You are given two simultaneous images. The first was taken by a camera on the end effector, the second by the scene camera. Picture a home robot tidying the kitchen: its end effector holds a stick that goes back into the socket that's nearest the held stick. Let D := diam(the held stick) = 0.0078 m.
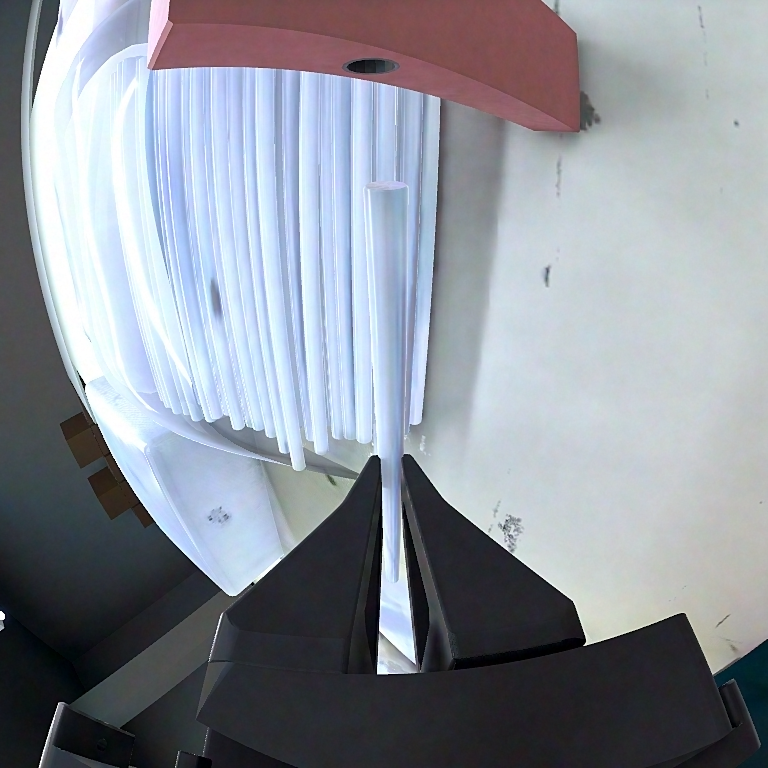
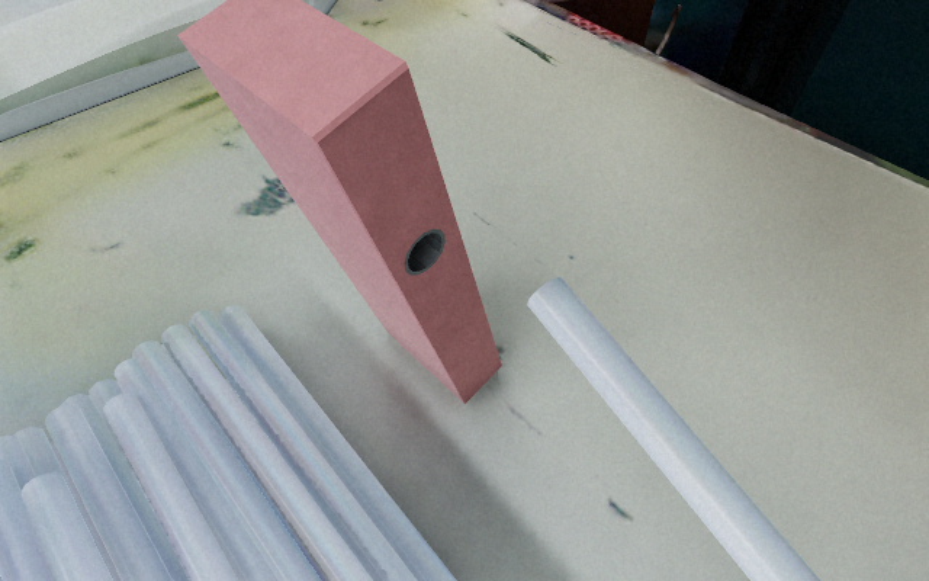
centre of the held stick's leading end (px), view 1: x=385, y=185
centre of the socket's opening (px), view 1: x=370, y=66
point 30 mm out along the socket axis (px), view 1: x=373, y=212
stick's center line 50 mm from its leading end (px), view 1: x=389, y=391
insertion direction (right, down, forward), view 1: [-0.02, -0.87, -0.49]
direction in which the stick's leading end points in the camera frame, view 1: [-0.02, -0.72, -0.70]
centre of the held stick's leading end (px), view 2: x=543, y=290
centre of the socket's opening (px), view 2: x=425, y=252
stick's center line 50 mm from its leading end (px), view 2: x=755, y=544
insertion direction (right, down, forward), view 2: [-0.70, -0.56, 0.44]
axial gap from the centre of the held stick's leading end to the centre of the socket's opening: 25 mm
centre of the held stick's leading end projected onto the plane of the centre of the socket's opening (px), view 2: x=447, y=220
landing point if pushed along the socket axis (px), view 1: x=383, y=53
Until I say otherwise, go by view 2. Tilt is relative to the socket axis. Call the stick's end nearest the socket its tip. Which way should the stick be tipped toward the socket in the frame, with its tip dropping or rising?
dropping
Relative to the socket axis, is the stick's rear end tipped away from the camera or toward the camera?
away
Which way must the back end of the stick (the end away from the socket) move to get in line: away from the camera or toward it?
Toward it
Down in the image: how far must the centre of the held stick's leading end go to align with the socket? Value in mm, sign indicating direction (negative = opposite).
8
